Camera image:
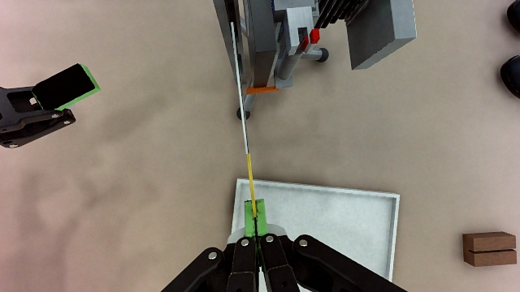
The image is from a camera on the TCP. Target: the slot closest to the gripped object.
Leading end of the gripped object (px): [235, 43]
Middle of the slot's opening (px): [232, 23]
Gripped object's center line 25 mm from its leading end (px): [239, 74]
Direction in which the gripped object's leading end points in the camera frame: [-0.11, -0.99, 0.02]
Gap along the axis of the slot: 14.8 mm
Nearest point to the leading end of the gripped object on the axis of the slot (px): [235, 42]
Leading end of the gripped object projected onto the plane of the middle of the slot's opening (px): [233, 25]
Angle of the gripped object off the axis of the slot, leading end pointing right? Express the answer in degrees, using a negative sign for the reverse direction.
+1
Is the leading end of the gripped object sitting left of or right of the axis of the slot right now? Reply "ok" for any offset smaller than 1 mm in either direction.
ok
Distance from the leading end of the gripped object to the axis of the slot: 1.8 mm
